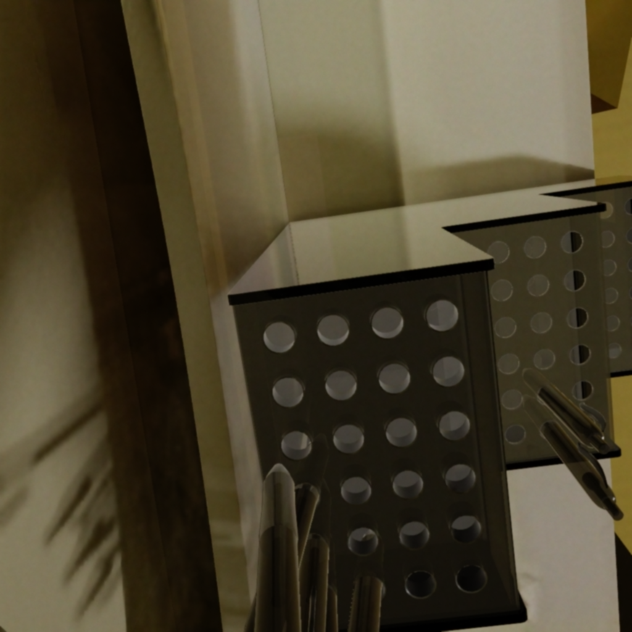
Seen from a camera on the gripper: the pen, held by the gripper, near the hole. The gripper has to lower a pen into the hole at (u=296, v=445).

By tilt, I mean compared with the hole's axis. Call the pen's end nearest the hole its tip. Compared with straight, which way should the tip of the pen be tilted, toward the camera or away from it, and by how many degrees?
Toward the camera, 3.0°

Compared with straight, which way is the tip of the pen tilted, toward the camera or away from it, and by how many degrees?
Away from the camera, 3.0°

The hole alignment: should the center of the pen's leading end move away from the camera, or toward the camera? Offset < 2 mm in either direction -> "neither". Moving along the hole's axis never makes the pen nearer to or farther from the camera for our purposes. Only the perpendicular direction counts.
Toward

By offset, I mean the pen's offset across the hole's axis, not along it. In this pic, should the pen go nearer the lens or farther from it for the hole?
Nearer

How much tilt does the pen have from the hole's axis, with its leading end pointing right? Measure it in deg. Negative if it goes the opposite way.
-4.9

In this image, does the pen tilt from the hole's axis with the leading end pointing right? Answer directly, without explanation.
No

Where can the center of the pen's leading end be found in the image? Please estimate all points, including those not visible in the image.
(278, 467)

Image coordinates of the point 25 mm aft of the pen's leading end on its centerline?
(278, 497)

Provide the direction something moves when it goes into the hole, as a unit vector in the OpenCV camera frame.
[0.05, -0.20, 0.98]

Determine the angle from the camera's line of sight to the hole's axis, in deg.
22.5

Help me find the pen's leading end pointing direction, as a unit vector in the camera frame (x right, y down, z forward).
[-0.05, -0.17, 0.98]

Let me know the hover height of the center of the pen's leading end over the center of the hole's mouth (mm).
8.1

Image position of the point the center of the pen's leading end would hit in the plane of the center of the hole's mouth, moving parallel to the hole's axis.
(280, 458)

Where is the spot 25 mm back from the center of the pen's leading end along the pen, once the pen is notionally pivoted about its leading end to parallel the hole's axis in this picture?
(271, 499)
